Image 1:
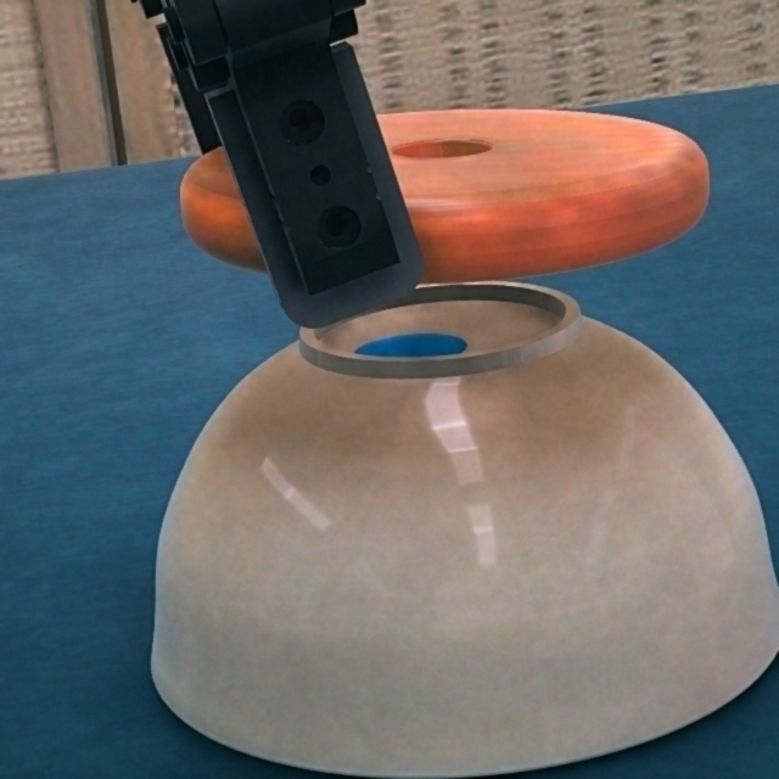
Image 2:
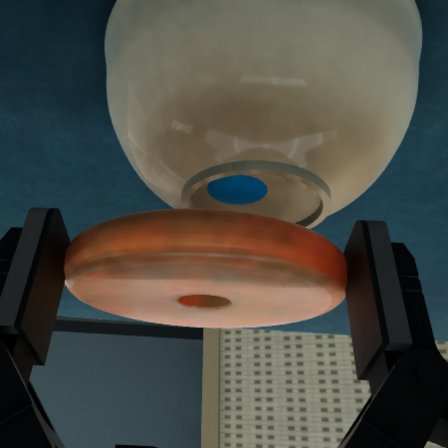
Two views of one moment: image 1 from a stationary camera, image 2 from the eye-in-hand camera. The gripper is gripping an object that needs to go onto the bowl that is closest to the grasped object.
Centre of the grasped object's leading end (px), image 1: [445, 228]
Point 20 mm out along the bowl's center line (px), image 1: [429, 210]

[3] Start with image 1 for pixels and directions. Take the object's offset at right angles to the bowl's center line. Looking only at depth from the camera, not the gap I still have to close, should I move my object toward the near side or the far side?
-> Toward the far side.

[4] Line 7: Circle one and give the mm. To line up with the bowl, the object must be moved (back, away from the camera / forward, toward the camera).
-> Back, away from the camera, 15.3 mm
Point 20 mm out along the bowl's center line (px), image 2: [253, 263]
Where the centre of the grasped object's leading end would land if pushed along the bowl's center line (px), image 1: [455, 341]
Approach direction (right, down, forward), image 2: [0.06, -0.91, 0.41]
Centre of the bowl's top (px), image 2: [254, 208]
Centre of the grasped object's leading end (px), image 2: [206, 260]
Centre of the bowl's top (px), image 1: [439, 318]
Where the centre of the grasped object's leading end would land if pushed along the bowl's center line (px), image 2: [209, 205]

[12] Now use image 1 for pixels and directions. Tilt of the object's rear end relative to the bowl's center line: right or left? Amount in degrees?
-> 2.3° right

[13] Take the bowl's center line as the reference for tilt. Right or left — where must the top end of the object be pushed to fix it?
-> It must be pushed to the left.

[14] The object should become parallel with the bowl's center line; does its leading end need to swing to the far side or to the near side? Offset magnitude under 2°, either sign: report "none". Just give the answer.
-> none

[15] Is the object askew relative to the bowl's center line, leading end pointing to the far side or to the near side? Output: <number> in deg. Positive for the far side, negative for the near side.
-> -1.4
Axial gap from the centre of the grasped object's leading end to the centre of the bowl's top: 20.1 mm
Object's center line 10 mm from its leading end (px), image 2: [204, 290]

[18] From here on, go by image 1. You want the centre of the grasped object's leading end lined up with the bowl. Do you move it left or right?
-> Left

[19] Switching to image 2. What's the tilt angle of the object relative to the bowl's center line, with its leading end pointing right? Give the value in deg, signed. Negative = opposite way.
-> -0.9
